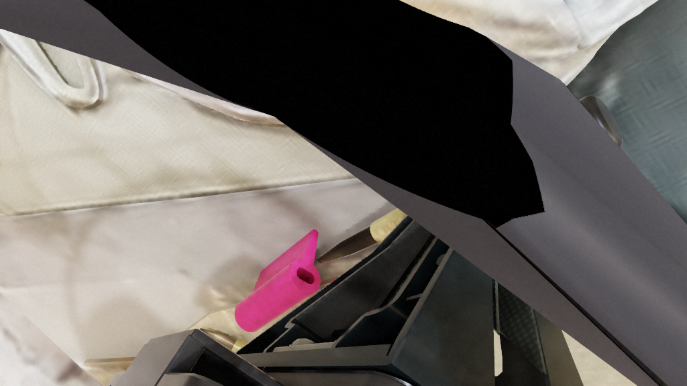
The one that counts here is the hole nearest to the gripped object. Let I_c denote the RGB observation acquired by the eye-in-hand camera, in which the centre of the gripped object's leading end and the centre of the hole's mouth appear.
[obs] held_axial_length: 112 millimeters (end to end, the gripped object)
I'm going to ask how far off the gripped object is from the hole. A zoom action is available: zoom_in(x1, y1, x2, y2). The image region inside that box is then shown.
zoom_in(290, 210, 390, 310)
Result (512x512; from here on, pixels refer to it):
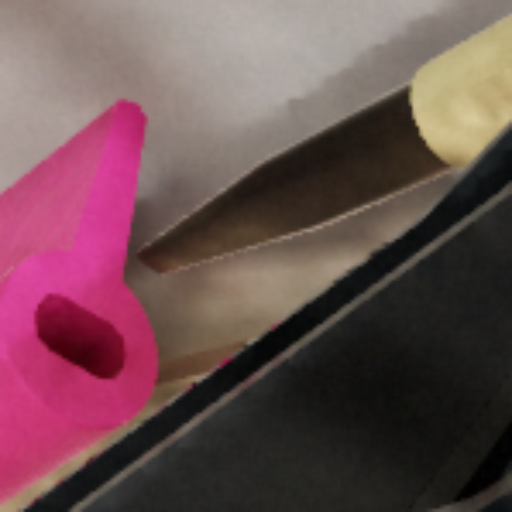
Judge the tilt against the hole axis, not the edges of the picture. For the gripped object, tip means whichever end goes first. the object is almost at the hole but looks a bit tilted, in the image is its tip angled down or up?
its tip is angled up.
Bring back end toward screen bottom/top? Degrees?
Toward screen top, 7°
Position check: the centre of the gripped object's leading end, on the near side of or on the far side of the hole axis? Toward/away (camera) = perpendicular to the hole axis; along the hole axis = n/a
Far side
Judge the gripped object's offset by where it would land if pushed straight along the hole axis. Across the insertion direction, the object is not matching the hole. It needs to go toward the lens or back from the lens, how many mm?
Toward the lens, 4.5 mm.
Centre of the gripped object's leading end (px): (150, 262)
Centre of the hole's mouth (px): (80, 336)
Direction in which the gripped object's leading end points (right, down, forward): [-0.67, 0.41, 0.62]
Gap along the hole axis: 6.3 mm
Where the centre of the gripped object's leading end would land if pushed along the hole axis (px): (103, 295)
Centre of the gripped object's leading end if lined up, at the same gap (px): (128, 303)
